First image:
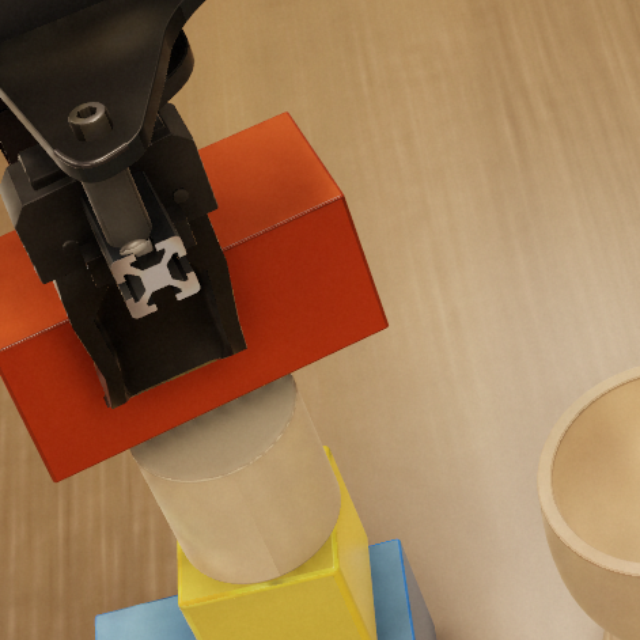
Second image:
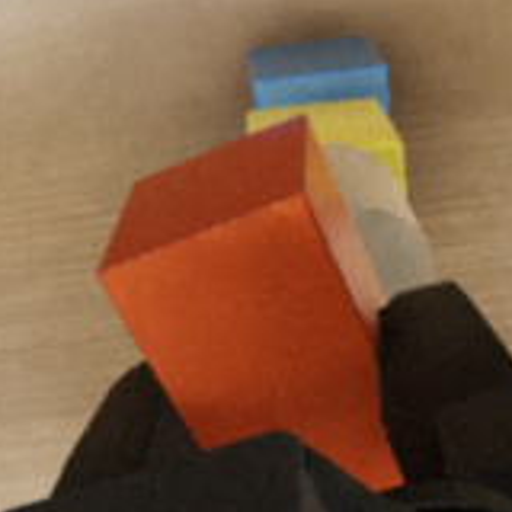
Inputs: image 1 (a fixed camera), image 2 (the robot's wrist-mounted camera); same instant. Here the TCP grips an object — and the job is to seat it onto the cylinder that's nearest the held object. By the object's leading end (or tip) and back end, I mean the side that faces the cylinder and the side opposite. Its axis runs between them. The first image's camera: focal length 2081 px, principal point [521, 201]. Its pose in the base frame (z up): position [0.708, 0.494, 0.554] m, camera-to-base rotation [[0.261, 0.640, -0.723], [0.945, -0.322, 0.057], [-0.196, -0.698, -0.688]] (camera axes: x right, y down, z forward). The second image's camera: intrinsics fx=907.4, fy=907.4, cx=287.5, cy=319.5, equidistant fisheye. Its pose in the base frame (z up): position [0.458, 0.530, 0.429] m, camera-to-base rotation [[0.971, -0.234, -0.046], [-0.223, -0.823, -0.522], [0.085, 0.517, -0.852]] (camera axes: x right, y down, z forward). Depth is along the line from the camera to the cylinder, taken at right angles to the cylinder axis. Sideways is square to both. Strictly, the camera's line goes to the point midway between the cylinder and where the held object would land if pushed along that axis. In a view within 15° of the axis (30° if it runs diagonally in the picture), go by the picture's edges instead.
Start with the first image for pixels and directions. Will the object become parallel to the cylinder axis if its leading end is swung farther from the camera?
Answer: Yes
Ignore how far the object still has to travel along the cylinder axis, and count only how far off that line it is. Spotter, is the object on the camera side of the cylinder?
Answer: No
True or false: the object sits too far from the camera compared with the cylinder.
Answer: True
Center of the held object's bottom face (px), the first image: [200, 355]
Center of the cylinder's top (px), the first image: [210, 410]
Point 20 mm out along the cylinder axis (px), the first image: [173, 332]
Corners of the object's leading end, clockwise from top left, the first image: [15, 381], [332, 237], [391, 328], [54, 485]
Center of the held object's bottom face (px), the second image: [294, 306]
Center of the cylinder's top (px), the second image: [349, 286]
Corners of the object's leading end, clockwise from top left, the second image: [130, 183], [307, 111], [435, 412], [284, 461]
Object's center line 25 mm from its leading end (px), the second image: [293, 397]
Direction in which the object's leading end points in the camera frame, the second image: [0.01, -0.53, 0.85]
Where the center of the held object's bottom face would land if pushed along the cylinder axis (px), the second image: [292, 296]
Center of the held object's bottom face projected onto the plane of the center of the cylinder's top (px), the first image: [206, 368]
